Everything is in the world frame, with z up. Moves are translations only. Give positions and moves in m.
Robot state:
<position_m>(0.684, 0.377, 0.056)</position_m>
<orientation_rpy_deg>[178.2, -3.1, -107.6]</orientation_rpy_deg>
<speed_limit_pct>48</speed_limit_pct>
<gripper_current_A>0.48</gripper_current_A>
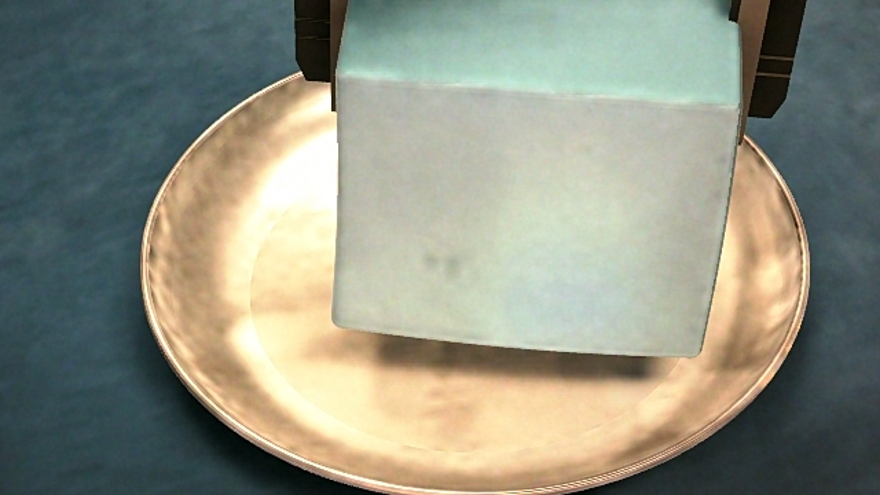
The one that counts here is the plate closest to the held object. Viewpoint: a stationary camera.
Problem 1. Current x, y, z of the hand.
(0.684, 0.377, 0.056)

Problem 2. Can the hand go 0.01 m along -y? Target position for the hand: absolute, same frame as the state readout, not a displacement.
(0.684, 0.367, 0.056)

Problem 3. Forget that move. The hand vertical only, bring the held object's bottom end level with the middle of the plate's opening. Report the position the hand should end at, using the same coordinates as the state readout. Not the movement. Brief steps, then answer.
Now at (0.684, 0.377, 0.056)
Move by (0.000, 0.000, -0.005)
x: 0.684 + 0.000 = 0.684
y: 0.377 + 0.000 = 0.377
z: 0.056 - 0.005 = 0.051
=> (0.684, 0.377, 0.051)
